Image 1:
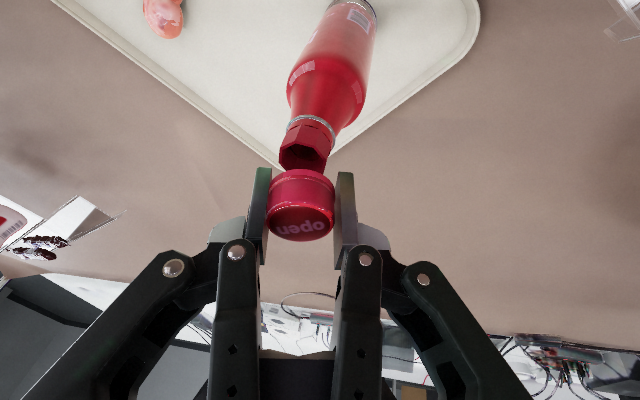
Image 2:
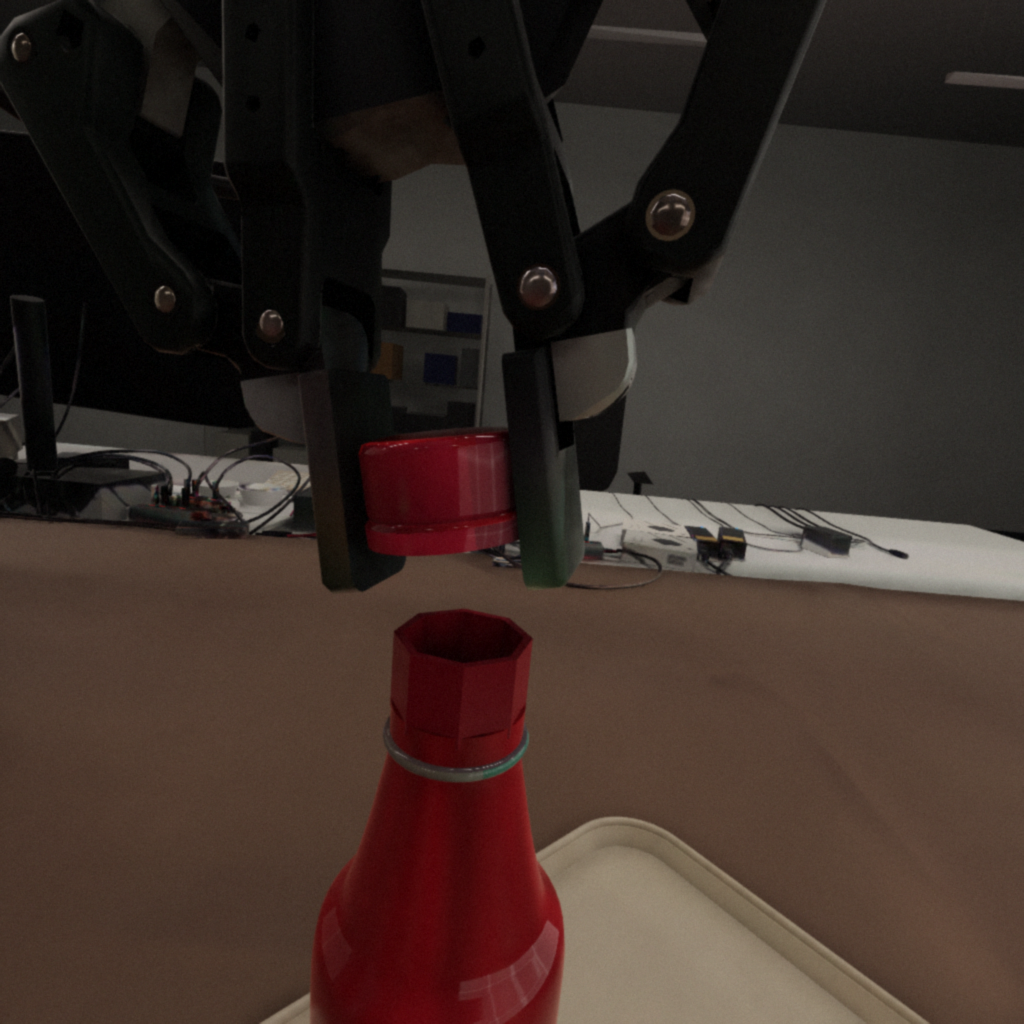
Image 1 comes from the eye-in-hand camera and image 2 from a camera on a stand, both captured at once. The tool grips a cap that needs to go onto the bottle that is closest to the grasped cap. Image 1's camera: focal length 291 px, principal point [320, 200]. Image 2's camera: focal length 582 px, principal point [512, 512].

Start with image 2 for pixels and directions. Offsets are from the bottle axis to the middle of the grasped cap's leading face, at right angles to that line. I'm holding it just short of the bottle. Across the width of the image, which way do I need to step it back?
To the right.

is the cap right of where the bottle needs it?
no

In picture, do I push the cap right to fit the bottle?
Yes

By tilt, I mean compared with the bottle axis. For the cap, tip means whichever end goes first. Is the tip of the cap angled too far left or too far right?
Too far right

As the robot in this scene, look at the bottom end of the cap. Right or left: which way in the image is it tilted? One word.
right

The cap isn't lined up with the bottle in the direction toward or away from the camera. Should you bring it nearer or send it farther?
Nearer

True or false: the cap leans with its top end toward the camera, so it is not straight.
False

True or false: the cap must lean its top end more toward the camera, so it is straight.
True

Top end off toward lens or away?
away
